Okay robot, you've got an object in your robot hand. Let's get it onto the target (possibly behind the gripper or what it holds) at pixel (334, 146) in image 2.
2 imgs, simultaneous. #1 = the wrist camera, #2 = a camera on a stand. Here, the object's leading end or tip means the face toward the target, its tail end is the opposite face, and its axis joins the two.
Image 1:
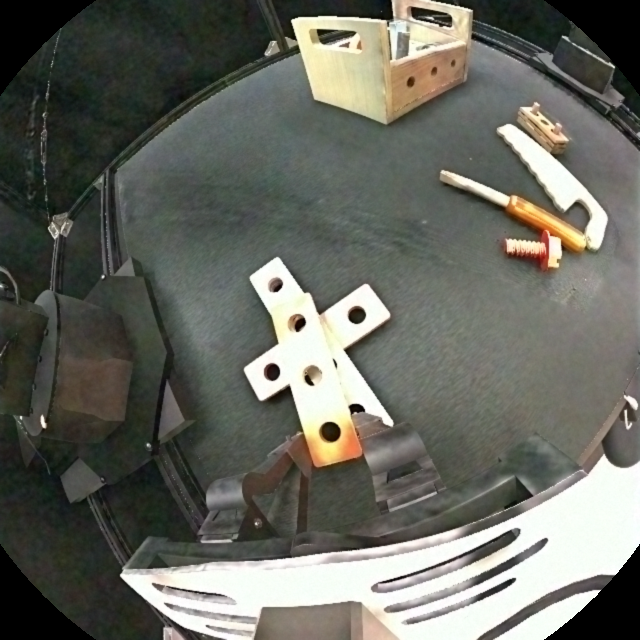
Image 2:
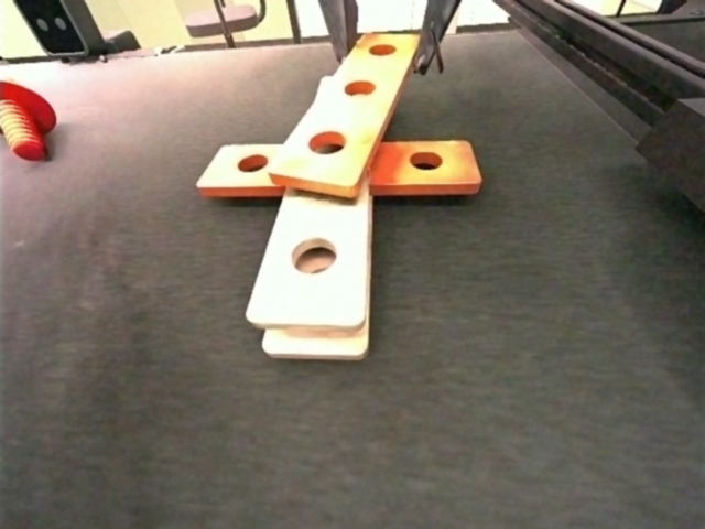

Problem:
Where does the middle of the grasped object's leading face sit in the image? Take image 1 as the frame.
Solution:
(313, 377)
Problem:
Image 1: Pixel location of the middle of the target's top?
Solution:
(313, 344)
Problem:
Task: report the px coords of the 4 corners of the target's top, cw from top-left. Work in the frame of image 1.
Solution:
(247, 277), (277, 255), (396, 425), (357, 450)
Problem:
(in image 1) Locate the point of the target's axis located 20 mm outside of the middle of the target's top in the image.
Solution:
(305, 338)
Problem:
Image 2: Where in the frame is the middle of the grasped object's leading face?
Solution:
(361, 101)
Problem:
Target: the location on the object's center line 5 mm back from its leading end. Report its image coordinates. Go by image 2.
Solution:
(360, 88)
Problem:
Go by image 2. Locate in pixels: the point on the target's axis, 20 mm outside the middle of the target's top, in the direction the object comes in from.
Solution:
(326, 89)
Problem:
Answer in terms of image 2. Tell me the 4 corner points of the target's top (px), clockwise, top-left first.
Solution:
(321, 76), (373, 73), (366, 327), (240, 323)
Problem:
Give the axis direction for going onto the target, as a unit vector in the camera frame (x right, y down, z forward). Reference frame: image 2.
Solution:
[0.07, 0.58, 0.81]
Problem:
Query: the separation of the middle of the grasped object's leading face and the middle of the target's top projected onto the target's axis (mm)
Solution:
7.8
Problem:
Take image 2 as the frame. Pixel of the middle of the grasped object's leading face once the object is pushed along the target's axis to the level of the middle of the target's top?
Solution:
(362, 121)
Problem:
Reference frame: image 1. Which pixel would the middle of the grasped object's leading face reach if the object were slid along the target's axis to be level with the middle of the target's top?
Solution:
(316, 377)
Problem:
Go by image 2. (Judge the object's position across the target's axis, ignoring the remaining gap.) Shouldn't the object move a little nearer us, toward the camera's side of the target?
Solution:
Yes
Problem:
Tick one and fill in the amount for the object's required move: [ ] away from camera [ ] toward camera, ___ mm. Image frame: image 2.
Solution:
Toward camera, 18.8 mm
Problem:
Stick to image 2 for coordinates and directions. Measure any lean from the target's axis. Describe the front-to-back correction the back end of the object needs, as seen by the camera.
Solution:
Leaning away from the camera
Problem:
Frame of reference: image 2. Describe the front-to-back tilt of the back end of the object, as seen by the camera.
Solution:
Leaning toward the camera
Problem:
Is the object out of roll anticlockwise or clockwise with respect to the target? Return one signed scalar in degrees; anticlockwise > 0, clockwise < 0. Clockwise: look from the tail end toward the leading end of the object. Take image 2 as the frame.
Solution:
-15
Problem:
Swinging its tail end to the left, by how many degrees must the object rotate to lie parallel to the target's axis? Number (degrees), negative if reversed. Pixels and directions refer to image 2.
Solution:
-1
